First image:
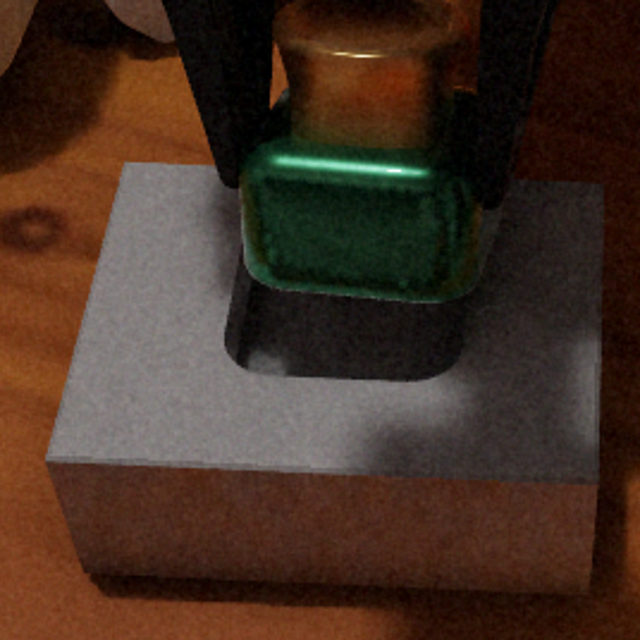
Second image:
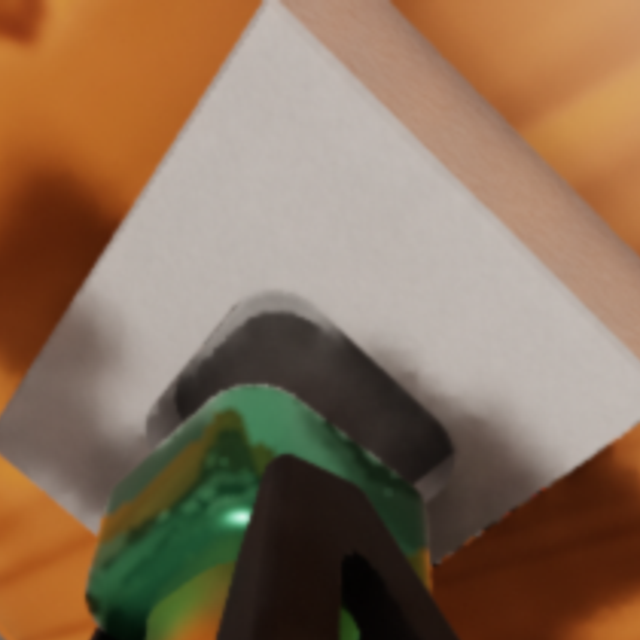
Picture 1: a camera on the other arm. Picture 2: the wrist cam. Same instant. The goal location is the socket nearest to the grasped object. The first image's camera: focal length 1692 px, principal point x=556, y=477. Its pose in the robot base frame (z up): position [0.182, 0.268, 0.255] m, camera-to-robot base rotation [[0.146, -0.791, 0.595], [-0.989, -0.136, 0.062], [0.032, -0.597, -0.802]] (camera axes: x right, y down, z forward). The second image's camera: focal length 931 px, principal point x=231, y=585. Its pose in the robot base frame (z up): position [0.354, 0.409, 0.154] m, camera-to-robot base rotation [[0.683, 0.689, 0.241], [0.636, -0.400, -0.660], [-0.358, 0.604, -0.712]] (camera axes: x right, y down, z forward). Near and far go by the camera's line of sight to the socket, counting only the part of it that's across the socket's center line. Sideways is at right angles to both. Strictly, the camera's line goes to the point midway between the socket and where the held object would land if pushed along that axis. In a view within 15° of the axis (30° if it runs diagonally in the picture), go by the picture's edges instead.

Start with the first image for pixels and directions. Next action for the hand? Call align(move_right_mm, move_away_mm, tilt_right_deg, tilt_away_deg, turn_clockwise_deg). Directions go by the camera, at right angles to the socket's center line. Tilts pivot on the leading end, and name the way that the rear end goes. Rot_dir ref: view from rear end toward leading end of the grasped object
align(-5.2, -1.3, -3, -19, -6)
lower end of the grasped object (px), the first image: x=377, y=248
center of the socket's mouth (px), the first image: x=351, y=289
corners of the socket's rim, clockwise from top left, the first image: x=250, y=201, x=474, y=211, x=460, y=384, x=216, y=373
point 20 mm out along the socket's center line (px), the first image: x=343, y=207
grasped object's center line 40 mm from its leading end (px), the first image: x=371, y=24
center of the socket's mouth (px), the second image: x=290, y=448
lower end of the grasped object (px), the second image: x=264, y=502
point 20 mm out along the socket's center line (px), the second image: x=246, y=518
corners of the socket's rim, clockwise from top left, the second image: x=268, y=262, x=480, y=460, x=307, y=594, x=126, y=437
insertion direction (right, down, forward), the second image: [0.36, -0.60, 0.71]
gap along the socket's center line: 8.4 mm
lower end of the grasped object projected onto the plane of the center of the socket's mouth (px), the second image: x=282, y=474
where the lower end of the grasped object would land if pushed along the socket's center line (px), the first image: x=379, y=281
